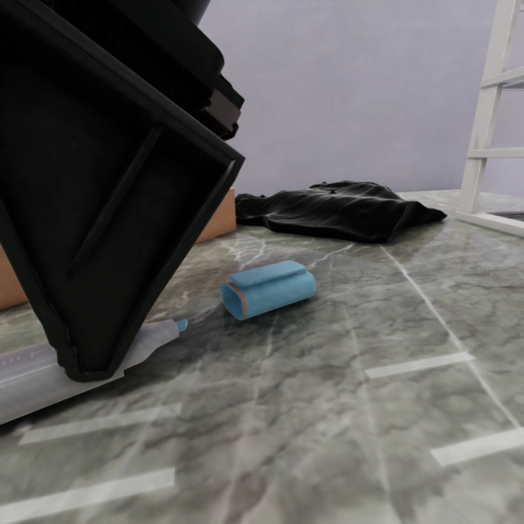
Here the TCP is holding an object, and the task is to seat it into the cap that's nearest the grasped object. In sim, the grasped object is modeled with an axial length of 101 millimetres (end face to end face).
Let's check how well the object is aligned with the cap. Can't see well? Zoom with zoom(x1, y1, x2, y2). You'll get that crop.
zoom(100, 200, 310, 410)
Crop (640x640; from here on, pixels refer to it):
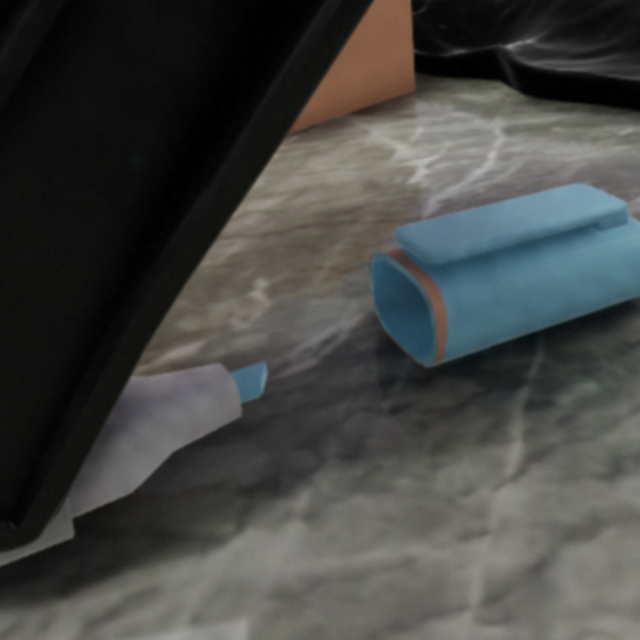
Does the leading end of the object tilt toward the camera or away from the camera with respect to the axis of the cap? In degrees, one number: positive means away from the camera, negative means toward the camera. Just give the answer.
+3.1
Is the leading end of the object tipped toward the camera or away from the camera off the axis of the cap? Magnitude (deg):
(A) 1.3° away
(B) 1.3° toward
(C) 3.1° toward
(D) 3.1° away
D
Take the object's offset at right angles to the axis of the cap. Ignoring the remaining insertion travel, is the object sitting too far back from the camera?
No.
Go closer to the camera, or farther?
Farther.
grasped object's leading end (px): [270, 372]
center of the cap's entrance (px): [401, 307]
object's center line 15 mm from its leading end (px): [157, 410]
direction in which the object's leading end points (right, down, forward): [0.81, -0.21, 0.54]
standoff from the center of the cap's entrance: 24.1 mm
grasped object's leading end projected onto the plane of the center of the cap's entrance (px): [427, 323]
